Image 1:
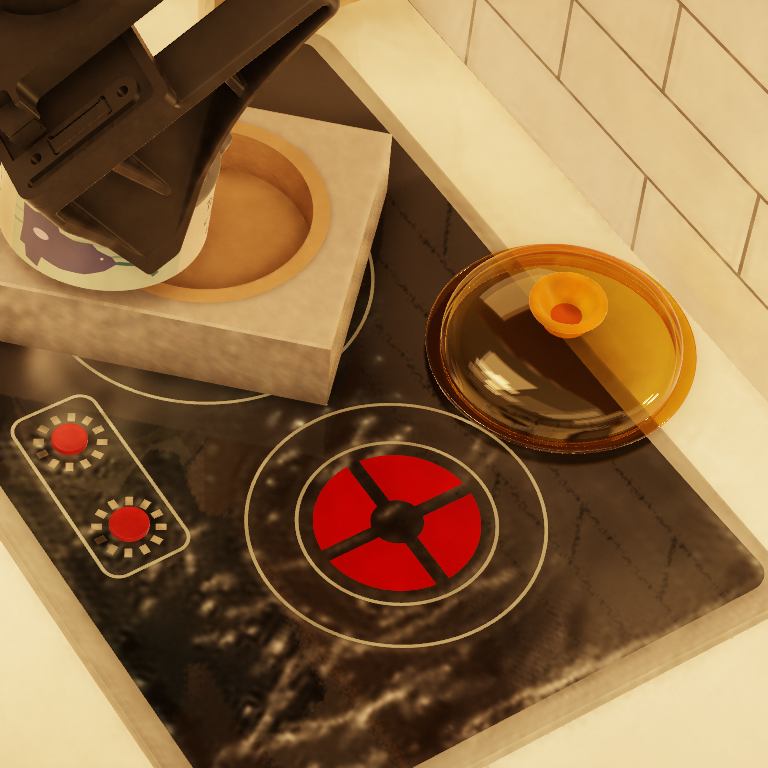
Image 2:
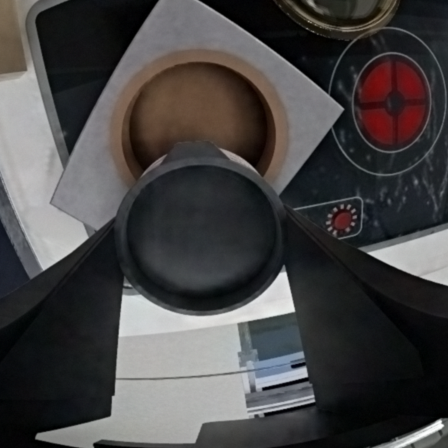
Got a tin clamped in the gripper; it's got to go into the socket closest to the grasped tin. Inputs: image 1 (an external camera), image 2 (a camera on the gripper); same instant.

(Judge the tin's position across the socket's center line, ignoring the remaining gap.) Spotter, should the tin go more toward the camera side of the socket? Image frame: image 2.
Yes
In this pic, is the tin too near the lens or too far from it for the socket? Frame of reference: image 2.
Too far
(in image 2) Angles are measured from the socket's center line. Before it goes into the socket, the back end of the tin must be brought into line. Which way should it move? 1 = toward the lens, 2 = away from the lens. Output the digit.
2
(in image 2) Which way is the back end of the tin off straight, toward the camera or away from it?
Toward the camera, by 6.8°.
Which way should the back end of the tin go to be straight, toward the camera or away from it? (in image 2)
Away from the camera, by 6.8°.
